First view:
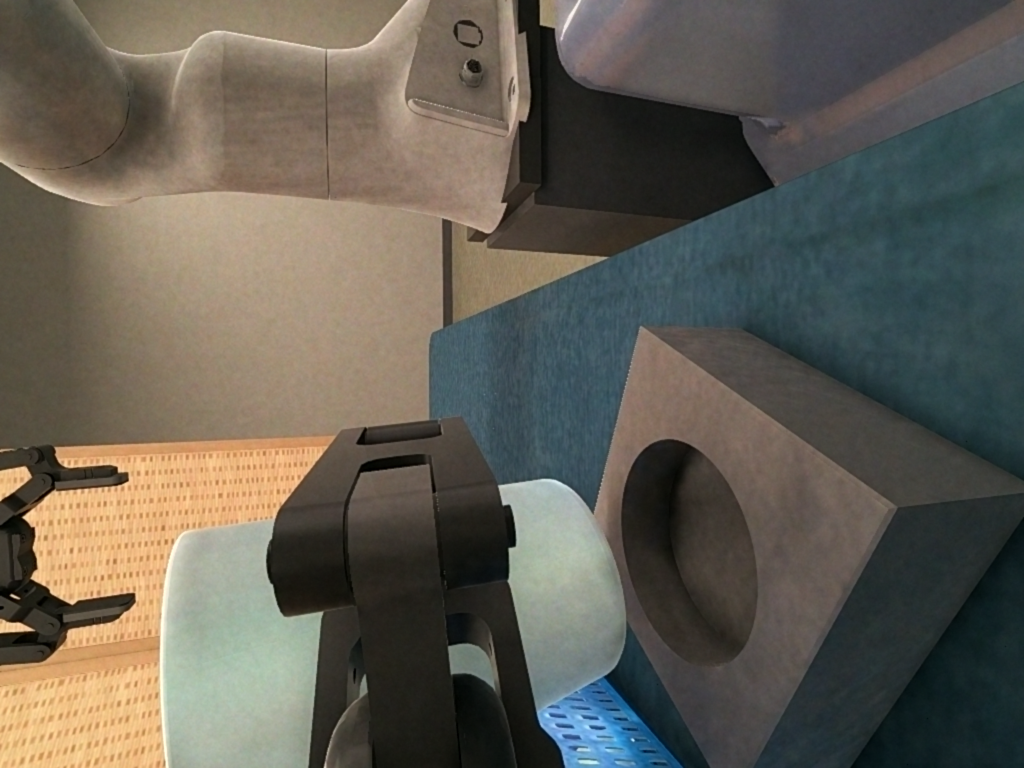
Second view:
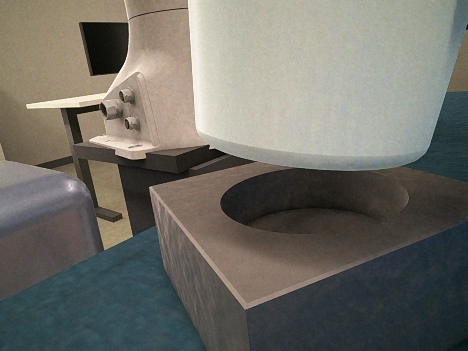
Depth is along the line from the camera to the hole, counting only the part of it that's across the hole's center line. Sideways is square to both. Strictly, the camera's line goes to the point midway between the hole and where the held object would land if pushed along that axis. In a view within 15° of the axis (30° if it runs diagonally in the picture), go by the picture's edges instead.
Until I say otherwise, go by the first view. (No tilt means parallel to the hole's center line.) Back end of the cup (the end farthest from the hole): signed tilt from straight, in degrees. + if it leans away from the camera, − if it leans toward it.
-3°

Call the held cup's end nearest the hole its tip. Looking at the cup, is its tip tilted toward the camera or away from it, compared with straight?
away

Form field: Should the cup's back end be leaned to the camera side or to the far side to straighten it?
The back end should be leaned 3° to the far side.

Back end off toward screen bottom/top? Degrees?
Toward screen bottom, 9°

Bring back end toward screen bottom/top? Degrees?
Toward screen top, 9°

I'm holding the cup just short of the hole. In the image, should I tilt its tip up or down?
Down

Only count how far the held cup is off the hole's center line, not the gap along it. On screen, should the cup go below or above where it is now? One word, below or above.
above

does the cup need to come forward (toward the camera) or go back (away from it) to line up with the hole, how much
forward, 24.4 mm

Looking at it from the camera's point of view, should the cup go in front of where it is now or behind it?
front

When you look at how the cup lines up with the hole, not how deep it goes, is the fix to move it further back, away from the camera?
No
